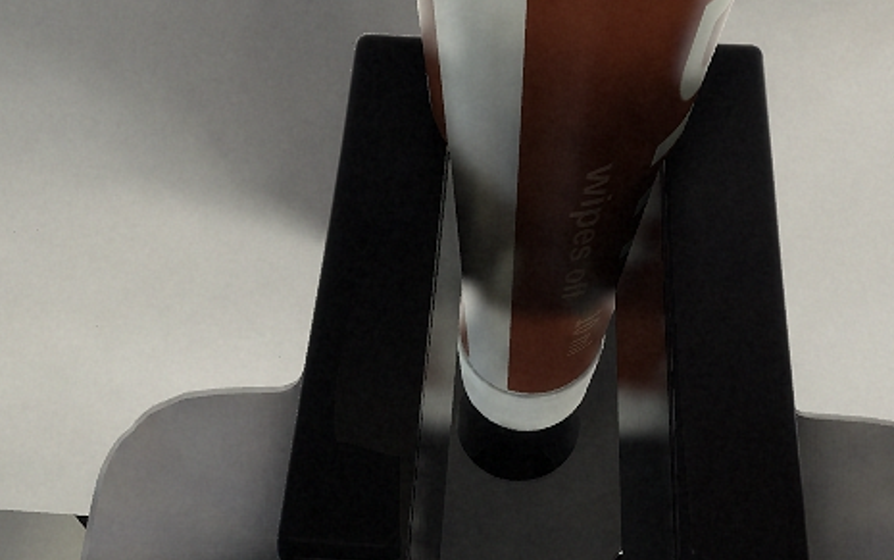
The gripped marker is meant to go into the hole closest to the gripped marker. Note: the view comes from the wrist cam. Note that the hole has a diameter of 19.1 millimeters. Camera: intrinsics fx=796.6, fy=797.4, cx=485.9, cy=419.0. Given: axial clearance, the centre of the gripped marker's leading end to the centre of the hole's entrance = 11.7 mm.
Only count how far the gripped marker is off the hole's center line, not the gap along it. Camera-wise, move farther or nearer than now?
Nearer

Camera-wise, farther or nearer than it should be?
Farther

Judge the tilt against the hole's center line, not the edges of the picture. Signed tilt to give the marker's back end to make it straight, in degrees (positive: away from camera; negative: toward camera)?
+6.2°

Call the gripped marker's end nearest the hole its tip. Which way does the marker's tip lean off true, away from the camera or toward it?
Away
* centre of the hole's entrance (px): (518, 420)
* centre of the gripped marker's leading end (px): (525, 369)
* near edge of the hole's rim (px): (511, 480)
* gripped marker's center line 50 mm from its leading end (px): (548, 184)
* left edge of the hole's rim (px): (456, 414)
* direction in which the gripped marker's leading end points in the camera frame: [0.01, 0.24, 0.97]
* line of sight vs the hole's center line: 20.0 degrees
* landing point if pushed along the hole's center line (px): (522, 399)
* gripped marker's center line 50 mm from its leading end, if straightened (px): (552, 127)
